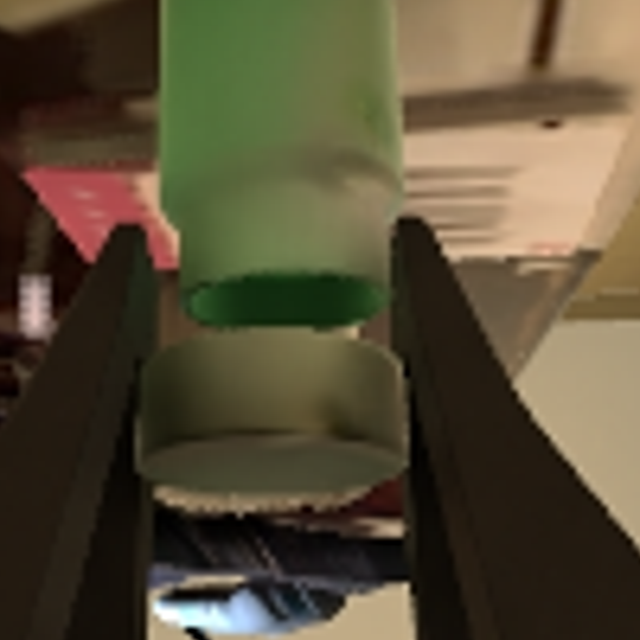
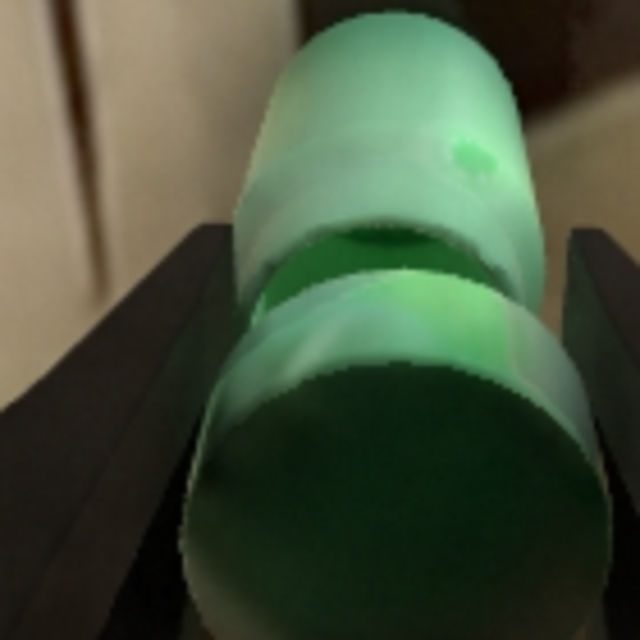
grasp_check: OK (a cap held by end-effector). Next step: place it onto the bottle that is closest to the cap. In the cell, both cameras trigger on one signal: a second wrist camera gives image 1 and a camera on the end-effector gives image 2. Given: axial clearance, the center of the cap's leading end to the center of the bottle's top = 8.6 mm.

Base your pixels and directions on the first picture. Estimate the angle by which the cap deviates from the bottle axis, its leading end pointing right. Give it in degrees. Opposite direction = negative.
1

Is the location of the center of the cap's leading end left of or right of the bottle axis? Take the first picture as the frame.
left

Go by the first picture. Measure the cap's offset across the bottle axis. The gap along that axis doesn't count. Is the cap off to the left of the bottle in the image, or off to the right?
It's off to the left.

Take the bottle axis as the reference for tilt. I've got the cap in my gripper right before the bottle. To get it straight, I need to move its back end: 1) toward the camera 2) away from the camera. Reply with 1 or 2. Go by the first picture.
2

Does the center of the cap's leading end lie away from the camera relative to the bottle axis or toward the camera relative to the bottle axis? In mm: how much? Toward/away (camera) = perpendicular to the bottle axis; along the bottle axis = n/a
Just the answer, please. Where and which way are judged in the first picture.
toward, 1.5 mm

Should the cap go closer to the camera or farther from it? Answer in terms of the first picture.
Farther
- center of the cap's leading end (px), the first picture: x=272, y=374
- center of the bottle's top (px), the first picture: x=285, y=306
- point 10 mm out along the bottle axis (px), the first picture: x=287, y=389
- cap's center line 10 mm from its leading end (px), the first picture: x=272, y=461
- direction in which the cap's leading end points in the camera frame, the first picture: [-0.01, -0.93, 0.37]
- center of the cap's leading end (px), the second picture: x=398, y=437
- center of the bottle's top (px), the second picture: x=380, y=353
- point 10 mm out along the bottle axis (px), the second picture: x=377, y=430
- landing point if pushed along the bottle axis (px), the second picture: x=399, y=371
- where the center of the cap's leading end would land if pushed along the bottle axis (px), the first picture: x=271, y=302

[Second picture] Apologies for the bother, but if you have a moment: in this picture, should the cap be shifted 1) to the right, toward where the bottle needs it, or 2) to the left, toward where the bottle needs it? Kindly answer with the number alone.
2

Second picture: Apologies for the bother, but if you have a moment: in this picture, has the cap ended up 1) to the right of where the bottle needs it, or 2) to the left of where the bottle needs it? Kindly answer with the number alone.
1

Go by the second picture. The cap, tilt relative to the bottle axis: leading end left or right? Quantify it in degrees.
left, 1°
